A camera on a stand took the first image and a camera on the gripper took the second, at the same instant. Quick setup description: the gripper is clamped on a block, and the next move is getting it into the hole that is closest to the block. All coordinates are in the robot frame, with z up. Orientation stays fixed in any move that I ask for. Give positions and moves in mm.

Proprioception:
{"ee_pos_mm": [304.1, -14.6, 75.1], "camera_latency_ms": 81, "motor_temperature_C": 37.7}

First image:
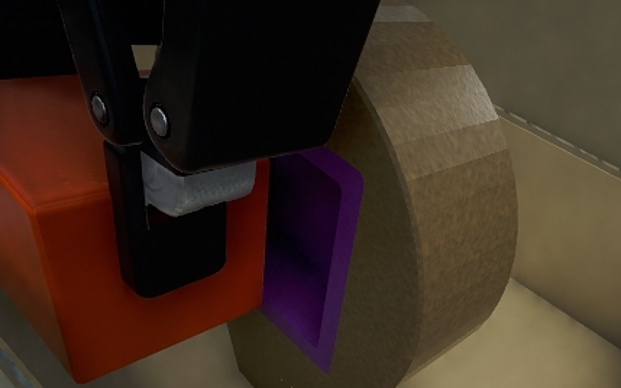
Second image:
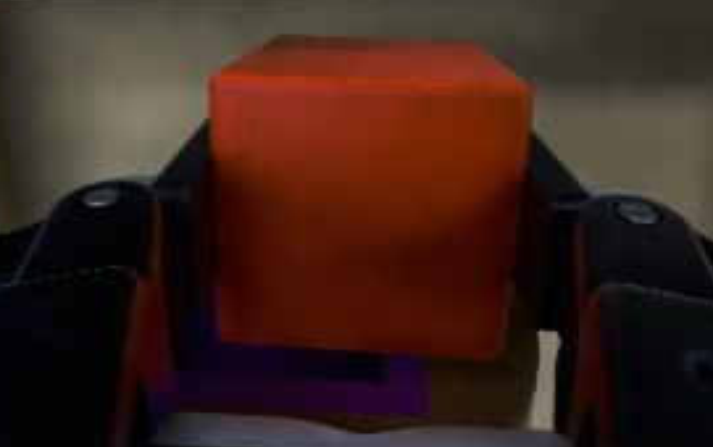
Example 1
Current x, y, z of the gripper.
[304.1, -14.6, 75.1]
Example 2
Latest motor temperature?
37.7 C
